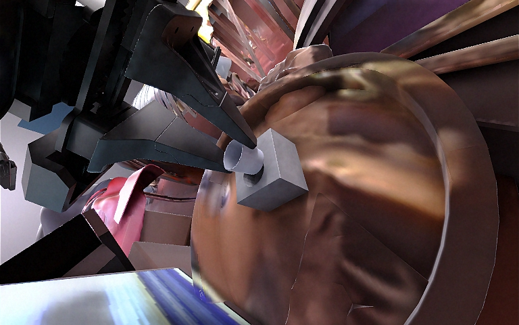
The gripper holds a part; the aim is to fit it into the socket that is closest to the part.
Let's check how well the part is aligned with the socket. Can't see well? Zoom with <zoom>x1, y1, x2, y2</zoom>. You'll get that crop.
<zoom>210, 110, 310, 210</zoom>
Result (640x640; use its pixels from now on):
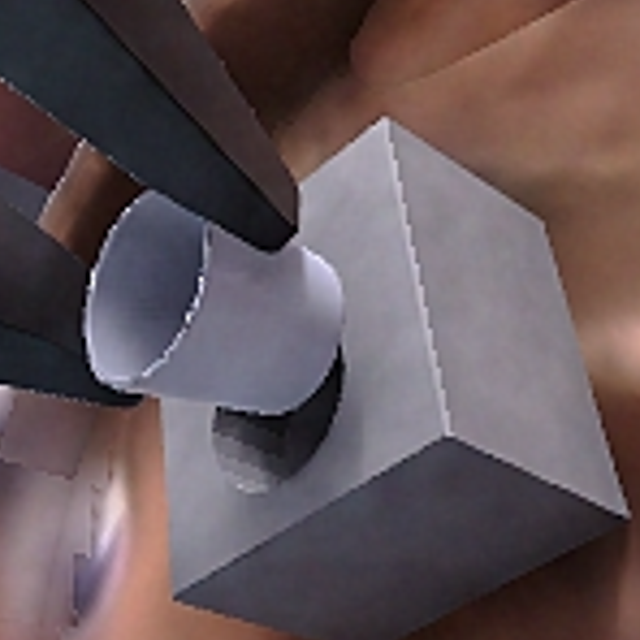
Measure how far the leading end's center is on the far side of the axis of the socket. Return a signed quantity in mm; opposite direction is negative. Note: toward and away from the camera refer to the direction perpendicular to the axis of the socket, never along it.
-4.4
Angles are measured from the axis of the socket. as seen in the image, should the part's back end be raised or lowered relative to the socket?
it should be raised.
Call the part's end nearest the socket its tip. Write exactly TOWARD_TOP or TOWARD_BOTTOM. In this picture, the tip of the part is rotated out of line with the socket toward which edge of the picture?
TOWARD_TOP
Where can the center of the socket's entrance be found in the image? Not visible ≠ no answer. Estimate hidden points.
(275, 398)
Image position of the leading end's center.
(290, 334)
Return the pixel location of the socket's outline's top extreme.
(315, 311)
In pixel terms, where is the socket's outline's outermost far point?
(225, 374)
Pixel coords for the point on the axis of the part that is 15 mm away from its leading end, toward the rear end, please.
(179, 295)
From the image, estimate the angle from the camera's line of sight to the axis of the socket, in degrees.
52 degrees
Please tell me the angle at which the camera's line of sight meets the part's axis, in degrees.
53 degrees
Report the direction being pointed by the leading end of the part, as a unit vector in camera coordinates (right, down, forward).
[0.74, 0.26, 0.61]
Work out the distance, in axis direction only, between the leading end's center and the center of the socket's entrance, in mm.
5.2 mm
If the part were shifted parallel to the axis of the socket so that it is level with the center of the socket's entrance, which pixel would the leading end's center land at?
(323, 351)
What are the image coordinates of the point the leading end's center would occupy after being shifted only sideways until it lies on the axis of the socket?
(241, 384)
